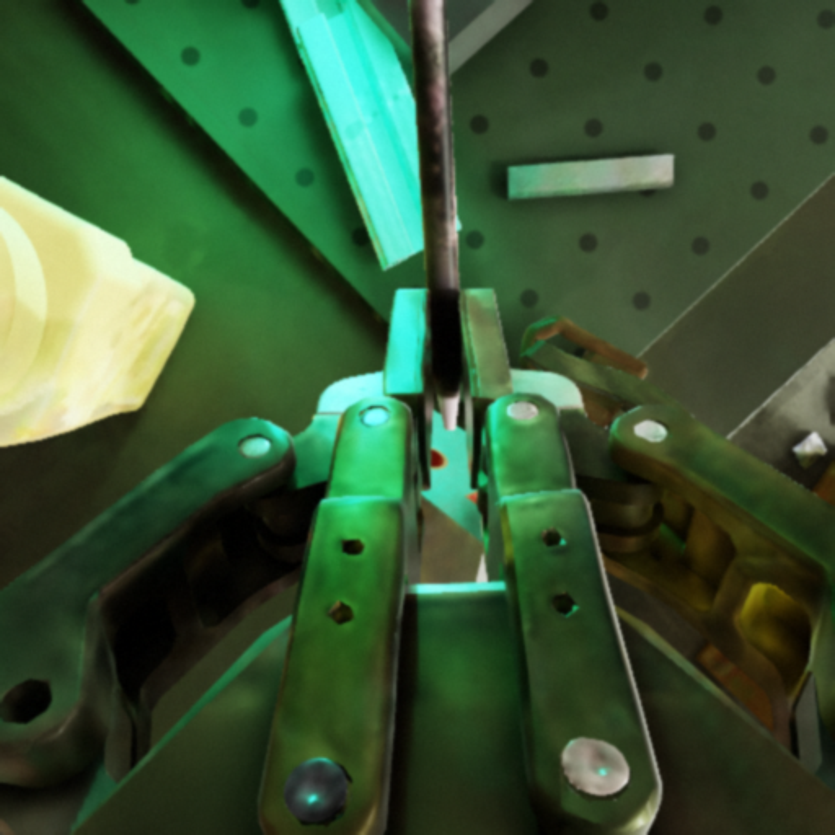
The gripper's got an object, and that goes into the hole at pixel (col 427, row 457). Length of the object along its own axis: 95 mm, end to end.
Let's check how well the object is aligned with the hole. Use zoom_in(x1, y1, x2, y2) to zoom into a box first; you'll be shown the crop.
zoom_in(280, 250, 550, 520)
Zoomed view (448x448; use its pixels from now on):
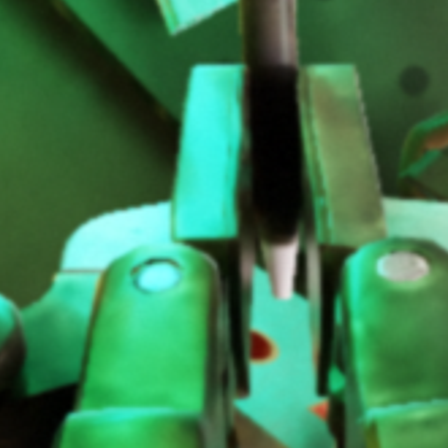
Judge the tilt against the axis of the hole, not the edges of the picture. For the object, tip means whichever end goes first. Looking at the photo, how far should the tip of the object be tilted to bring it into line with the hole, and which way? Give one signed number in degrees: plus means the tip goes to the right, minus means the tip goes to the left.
-12°
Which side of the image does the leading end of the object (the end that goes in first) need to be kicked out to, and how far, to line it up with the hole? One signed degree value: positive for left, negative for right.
12°
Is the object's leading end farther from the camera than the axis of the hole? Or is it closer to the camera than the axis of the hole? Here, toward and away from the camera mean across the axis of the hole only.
closer
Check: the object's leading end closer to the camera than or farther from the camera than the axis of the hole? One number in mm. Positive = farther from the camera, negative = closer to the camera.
-7.3
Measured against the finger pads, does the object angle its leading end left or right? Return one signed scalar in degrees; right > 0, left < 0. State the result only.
0
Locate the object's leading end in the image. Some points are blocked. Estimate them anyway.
[281, 297]
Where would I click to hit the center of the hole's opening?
[245, 343]
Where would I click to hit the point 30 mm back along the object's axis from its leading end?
[270, 78]
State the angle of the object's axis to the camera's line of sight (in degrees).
65°
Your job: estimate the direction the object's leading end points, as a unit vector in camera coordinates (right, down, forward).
[0.06, 0.91, 0.40]
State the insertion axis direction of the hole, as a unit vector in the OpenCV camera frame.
[-0.14, 0.86, 0.49]
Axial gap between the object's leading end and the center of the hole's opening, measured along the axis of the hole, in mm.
12.8 mm
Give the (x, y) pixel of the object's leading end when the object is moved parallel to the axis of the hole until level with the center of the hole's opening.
[266, 376]
